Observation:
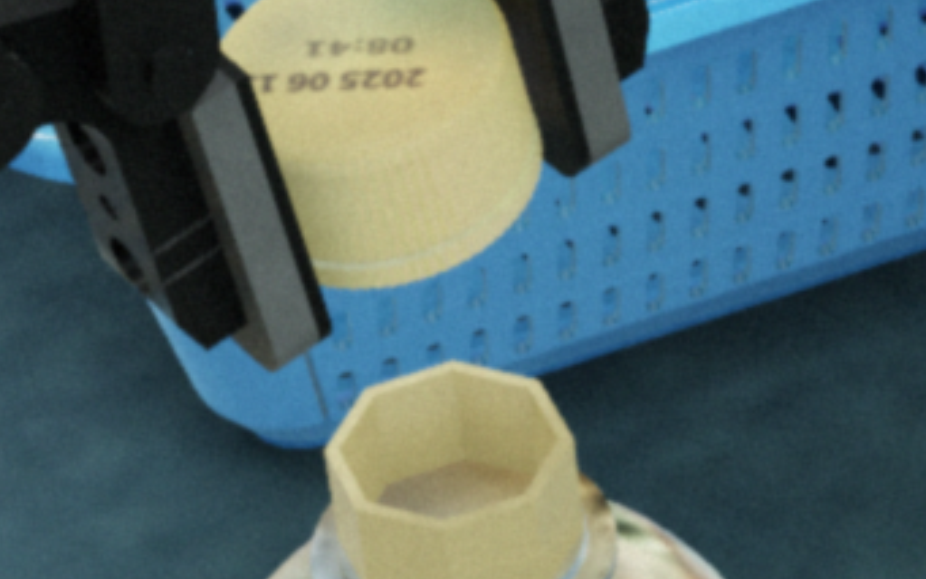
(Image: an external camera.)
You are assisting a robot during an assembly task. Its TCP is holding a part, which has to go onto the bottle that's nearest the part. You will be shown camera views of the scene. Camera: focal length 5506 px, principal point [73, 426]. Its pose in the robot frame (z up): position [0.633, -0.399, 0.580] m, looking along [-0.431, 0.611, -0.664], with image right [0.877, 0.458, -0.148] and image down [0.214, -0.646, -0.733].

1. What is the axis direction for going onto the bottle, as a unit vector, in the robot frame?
[0.00, 0.00, -1.00]
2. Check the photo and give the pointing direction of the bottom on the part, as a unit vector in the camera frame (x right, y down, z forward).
[0.25, 0.67, 0.70]
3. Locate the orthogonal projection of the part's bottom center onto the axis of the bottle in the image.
[412, 188]
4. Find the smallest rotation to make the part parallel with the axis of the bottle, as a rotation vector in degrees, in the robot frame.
[-6, 4, 0]
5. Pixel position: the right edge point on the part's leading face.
[542, 143]
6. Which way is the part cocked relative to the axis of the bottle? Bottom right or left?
right
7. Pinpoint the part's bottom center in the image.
[389, 178]
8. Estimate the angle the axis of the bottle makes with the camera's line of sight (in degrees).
48
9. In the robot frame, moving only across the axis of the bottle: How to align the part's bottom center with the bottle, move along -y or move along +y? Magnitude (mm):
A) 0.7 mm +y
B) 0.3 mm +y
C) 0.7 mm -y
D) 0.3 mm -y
C
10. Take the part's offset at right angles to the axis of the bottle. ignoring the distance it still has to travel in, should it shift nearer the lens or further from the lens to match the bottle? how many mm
nearer the lens, 2.0 mm
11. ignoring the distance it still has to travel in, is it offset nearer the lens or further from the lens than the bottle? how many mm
further from the lens, 2.0 mm
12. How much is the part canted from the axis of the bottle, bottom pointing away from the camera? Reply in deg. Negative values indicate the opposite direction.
3
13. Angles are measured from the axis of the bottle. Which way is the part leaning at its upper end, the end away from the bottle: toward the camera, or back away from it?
Toward the camera
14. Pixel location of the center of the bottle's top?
[448, 443]
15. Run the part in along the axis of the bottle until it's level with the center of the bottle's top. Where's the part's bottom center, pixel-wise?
[426, 433]
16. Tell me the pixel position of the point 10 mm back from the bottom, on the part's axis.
[368, 105]
